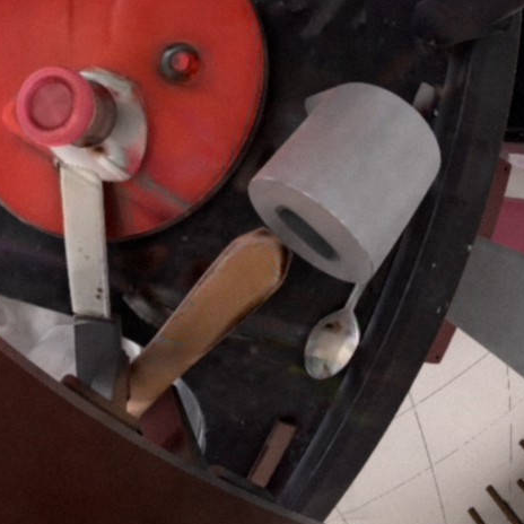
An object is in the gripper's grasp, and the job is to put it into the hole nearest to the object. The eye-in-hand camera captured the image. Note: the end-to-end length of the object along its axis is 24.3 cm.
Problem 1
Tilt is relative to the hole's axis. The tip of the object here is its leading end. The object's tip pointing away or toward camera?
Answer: toward

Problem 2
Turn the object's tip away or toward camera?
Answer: away

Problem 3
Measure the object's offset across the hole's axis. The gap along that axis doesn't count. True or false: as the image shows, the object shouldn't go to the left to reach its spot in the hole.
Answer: True

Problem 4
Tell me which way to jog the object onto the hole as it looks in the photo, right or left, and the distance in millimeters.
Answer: Right, 7.9 millimeters

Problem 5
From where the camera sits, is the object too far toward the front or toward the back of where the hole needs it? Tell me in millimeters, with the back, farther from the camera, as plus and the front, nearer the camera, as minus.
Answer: +10.8 mm

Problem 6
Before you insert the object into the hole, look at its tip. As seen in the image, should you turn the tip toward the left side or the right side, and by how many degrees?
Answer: The left side, 3 degrees

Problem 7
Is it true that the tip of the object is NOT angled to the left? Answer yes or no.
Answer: yes
